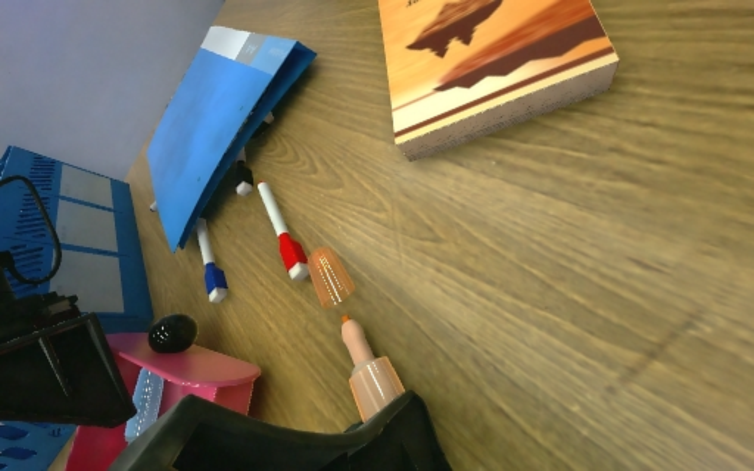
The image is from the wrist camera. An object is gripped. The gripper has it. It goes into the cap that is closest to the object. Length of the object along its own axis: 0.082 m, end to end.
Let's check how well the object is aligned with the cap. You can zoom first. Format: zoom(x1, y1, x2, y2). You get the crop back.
zoom(250, 280, 400, 430)
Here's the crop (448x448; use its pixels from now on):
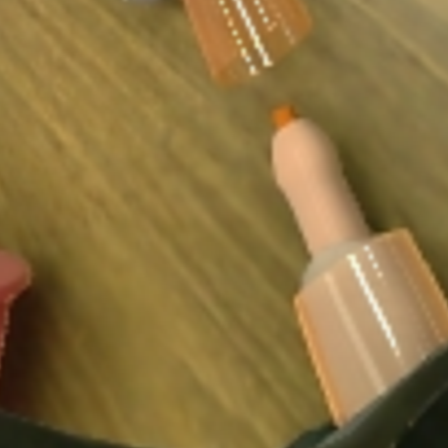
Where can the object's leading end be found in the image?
[280, 106]
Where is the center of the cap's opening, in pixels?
[263, 53]
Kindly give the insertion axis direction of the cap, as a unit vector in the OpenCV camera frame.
[-0.48, -0.72, 0.50]
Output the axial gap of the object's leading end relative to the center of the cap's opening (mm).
11
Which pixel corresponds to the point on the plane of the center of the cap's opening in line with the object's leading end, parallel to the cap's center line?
[259, 61]
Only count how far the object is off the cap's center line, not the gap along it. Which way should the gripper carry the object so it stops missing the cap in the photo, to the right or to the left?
It should carry it to the right.
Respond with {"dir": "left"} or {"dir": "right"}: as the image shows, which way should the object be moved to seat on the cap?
{"dir": "right"}
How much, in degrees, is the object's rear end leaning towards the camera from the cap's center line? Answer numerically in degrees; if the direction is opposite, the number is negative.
2
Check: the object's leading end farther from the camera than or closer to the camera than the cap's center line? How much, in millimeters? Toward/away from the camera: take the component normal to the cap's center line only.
Unclear from this view: somewhere between 2 mm closer and 9 mm farther. I'd look again from closer, or from another side.
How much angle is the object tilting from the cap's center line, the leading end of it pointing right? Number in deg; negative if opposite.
2
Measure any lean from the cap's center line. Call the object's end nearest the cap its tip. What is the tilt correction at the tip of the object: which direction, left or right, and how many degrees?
Left, 2°
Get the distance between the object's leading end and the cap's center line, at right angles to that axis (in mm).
3
